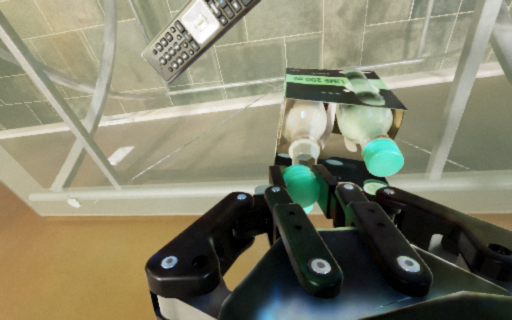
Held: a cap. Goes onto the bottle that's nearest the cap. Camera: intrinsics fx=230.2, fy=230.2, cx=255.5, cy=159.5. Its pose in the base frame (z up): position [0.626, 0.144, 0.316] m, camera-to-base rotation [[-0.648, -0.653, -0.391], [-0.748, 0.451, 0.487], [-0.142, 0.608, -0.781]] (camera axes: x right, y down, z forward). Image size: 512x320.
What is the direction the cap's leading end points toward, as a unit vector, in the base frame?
[-0.09, 0.28, -0.95]
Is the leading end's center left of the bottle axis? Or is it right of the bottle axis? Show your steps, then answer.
Leading end at (296, 180), bottle at (304, 162)
Gap along the axis ≈ 28.1 mm
Pushed straight on, it lands at (296, 156)
Its miss has a component of 7.7 px left
Scale that way ≈ 1.26 px/mm
Offset = 7.7 / 1.26 = 6.1 mm
Answer: left
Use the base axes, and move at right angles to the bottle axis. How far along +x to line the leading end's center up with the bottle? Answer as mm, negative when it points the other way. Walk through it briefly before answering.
Move right ≈ 6.1 mm, along [-0.55, -0.83, 0.00]
Move farther from the camera ≈ 5.6 mm, along [-0.83, 0.55, 0.00]
x: 6.1 × -0.55 + 5.6 × -0.83 = -8.0 mm
Answer: -8.0
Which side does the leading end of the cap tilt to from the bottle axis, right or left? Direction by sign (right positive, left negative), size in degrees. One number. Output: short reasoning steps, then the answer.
Leading end at (296, 180)
10 mm back along its center line: (299, 187)
If it were straight, that would be at (296, 190)
The difference has a component of 2.9 px right
At about 1.52 px/mm, that's 2.9 / 1.52 = 1.9 mm
Its tail end leans asin(1.9 / 10) = 11° that way, so its leading end points left
Answer: -11
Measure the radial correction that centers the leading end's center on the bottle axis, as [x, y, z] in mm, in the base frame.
[-8.1, -2.0, 0.0]
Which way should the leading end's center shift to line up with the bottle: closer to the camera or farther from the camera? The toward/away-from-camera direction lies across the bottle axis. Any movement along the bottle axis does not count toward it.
farther
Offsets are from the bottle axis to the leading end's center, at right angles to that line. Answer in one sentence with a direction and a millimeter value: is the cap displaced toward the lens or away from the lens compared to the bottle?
It is displaced 5.6 mm toward the lens.
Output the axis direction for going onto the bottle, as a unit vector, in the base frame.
[0.00, 0.00, -1.00]
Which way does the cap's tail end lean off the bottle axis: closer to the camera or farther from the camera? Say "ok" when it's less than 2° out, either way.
closer
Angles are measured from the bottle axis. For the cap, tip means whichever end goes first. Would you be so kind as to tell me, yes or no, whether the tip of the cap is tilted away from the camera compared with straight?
Yes
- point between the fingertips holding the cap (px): (295, 176)
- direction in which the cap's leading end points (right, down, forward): [-0.02, -0.39, 0.92]
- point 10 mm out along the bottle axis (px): (304, 170)
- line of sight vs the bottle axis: 38°
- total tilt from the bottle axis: 17°
